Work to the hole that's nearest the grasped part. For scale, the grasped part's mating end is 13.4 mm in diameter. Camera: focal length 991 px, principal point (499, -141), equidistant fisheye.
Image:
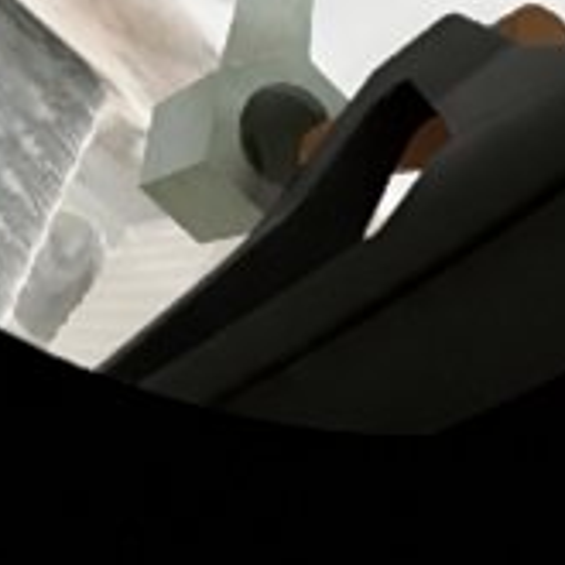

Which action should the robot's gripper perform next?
Swing the grasped part's back end 15 degrees toward the viewer, pivoting on its leading end. Shift the grasped part 4.5 mm toward the top of the picture. Then push it straight in.

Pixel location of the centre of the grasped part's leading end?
(315, 159)

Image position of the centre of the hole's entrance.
(288, 135)

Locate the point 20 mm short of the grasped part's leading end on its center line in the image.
(425, 120)

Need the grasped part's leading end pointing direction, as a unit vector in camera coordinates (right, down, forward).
[-0.79, 0.41, 0.45]

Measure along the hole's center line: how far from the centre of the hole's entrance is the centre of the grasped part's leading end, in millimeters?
5.1 mm

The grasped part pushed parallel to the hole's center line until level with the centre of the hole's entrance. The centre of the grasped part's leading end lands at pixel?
(298, 165)

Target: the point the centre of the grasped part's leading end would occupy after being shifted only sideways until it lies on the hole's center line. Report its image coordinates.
(305, 128)
